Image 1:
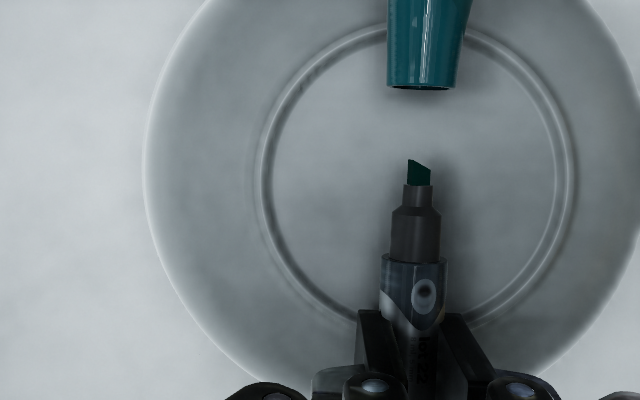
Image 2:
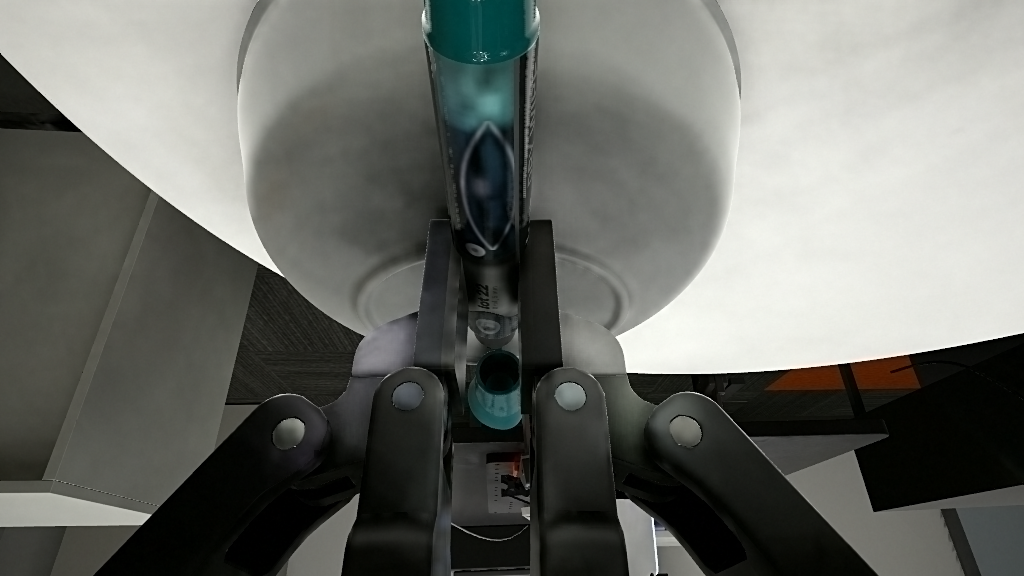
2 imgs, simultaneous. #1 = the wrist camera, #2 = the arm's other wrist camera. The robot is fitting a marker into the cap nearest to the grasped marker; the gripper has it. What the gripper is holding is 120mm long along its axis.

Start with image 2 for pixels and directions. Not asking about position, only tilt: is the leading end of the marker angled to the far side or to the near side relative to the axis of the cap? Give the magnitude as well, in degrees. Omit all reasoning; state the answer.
0°

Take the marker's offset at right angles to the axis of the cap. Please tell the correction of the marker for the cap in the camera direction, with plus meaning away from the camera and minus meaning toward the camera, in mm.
-2.0 mm

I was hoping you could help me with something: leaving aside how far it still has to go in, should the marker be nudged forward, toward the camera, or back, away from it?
forward

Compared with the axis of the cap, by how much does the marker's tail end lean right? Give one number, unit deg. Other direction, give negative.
0
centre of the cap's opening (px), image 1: (420, 87)
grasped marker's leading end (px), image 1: (416, 159)
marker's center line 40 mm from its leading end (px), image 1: (407, 320)
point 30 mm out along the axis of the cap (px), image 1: (412, 213)
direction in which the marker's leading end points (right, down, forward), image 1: [0.04, -0.99, -0.10]
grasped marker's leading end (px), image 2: (498, 346)
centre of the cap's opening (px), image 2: (499, 371)
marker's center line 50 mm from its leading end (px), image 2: (495, 261)
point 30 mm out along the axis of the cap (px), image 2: (499, 334)
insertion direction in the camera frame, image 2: [-0.02, 0.49, 0.87]
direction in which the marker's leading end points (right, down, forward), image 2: [-0.01, 0.48, 0.88]
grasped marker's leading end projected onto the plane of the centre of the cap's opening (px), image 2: (498, 366)
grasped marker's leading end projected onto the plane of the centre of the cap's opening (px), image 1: (420, 88)

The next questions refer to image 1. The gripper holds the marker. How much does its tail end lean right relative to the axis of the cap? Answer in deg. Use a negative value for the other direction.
1

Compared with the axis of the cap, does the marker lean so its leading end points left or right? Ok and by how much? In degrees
left, 1°
